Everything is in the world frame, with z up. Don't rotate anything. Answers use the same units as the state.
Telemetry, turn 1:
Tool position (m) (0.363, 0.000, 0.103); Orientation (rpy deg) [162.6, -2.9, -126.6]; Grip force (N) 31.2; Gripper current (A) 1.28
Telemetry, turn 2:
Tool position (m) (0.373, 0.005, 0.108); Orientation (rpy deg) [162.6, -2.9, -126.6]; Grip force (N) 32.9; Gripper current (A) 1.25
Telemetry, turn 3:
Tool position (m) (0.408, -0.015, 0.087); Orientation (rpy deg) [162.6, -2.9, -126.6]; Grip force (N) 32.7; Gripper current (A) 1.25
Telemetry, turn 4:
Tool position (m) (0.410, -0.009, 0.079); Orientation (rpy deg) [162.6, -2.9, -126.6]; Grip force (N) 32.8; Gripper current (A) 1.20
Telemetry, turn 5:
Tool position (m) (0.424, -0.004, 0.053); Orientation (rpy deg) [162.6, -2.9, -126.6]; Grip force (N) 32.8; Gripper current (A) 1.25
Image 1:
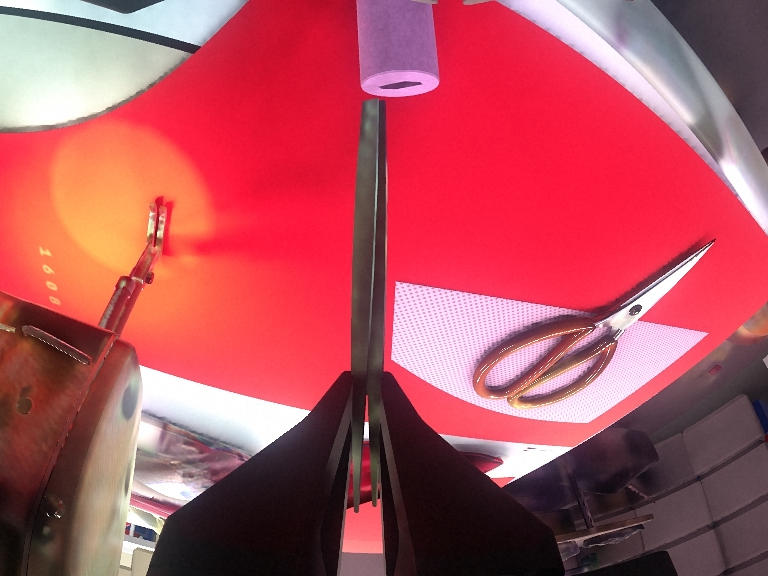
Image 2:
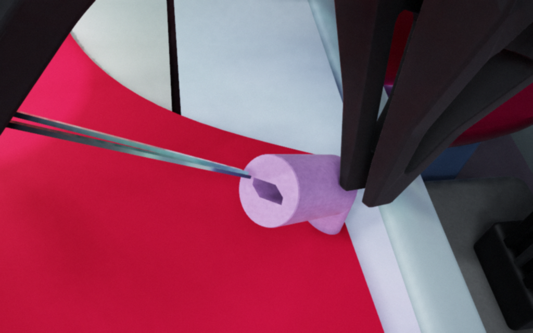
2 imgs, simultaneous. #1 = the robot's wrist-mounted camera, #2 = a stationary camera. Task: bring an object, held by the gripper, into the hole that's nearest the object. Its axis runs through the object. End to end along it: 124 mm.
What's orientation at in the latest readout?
[162.6, -2.9, -126.6]
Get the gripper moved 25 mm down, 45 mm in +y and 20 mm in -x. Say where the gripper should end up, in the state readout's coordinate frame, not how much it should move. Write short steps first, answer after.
Now at (0.424, -0.004, 0.053)
Move by (-0.020, 0.045, -0.025)
x: 0.424 - 0.020 = 0.404
y: -0.004 + 0.045 = 0.041
z: 0.053 - 0.025 = 0.028
Answer: (0.404, 0.041, 0.028)
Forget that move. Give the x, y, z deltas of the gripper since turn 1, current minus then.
(0.061, -0.004, -0.050)
